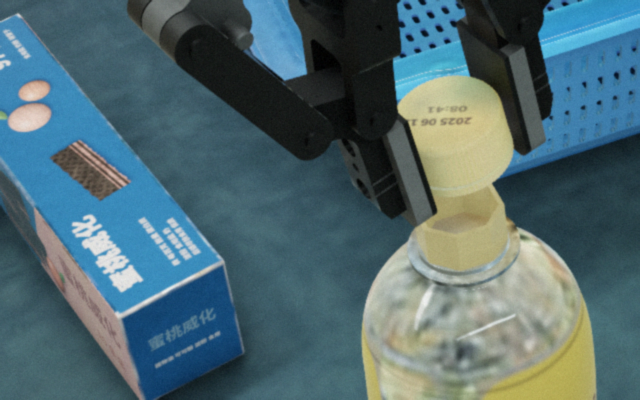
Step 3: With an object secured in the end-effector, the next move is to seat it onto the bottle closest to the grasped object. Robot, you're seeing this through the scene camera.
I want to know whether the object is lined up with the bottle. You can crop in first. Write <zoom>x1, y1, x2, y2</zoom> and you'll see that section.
<zoom>340, 30, 580, 270</zoom>
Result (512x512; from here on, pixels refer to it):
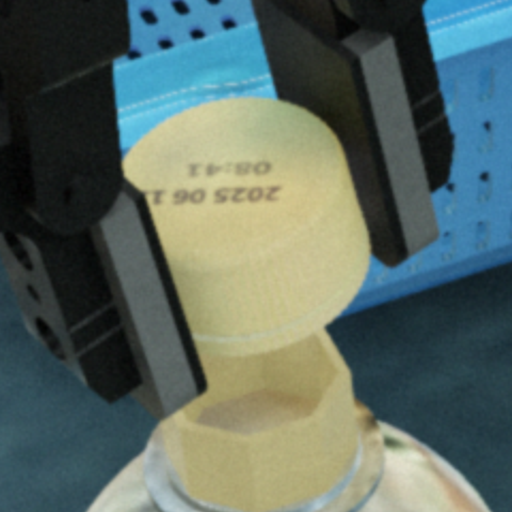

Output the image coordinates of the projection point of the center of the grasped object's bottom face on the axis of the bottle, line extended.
[235, 259]

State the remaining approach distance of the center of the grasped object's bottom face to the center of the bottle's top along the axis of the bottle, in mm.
20 mm

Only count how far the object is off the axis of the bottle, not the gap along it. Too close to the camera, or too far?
Too close.

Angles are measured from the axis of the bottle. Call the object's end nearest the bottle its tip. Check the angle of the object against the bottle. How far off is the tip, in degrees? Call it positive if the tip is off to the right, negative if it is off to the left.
+6.0°

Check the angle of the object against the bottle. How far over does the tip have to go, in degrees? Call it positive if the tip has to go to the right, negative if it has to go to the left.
-6.0°

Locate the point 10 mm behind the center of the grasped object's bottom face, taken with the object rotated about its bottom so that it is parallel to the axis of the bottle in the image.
[243, 208]

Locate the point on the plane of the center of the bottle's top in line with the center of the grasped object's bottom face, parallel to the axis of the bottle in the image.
[267, 385]

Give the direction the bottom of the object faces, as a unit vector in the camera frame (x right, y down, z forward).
[0.25, 0.67, 0.70]

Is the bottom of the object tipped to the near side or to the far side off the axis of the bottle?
Far side

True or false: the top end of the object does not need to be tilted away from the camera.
False

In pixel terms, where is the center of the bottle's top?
[252, 376]

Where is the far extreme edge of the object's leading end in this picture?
[239, 186]

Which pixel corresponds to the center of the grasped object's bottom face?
[251, 268]

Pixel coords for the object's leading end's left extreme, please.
[133, 294]
